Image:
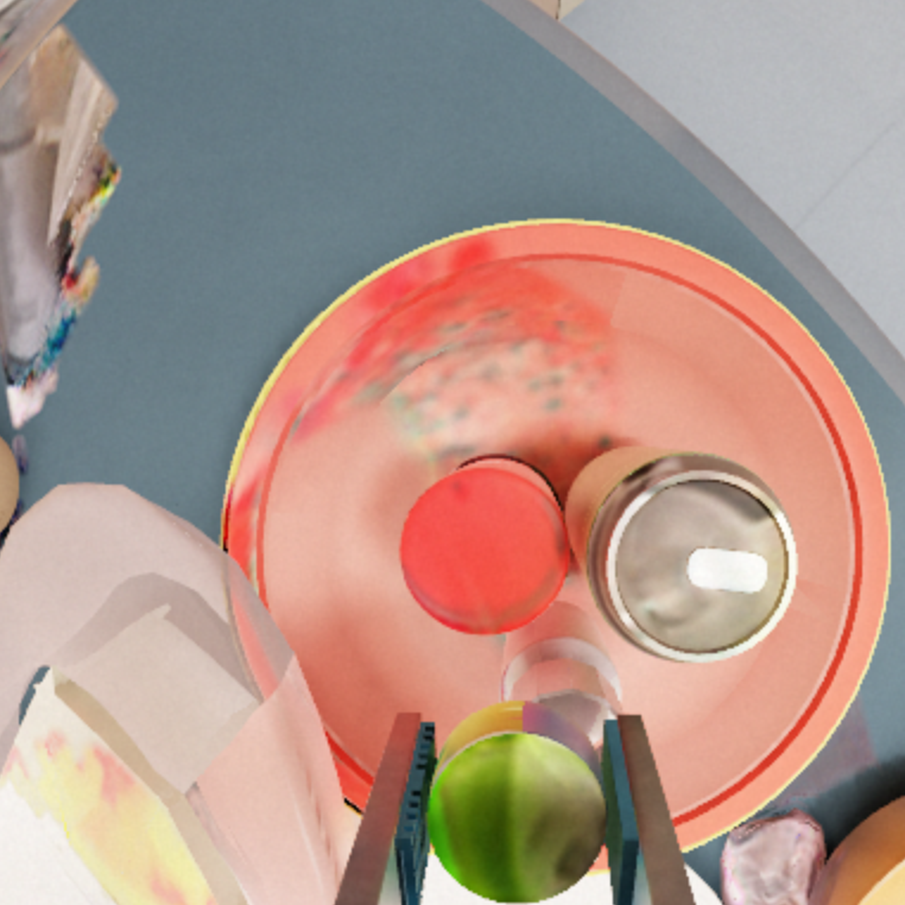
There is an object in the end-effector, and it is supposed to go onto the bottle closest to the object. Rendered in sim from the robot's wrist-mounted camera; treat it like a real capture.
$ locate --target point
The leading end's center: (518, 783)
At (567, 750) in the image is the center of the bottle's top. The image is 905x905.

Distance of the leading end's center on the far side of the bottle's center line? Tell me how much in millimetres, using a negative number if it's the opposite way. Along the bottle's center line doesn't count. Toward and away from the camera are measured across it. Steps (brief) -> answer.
Leading end at (518, 783), bottle at (567, 750)
Gap along the axis ≈ 21.6 mm
Pushed straight on, it lands at (519, 750)
Its miss has a component of 2.9 px toward the camera
Scale that way ≈ 3.5 px/mm
Offset = 2.9 / 3.5 = 0.8 mm
Answer: -0.8
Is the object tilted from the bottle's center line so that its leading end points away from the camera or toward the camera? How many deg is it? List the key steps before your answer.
If it were straight, the object would be seen about 24° from end-on
It's seen about 13° from end-on
Its rear end leans 24 - 13 = 11° toward the camera, so its leading end points away from the camera
Answer: away, 11°
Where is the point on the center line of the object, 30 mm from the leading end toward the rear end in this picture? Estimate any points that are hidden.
(517, 816)
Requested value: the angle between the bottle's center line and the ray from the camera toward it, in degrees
22°
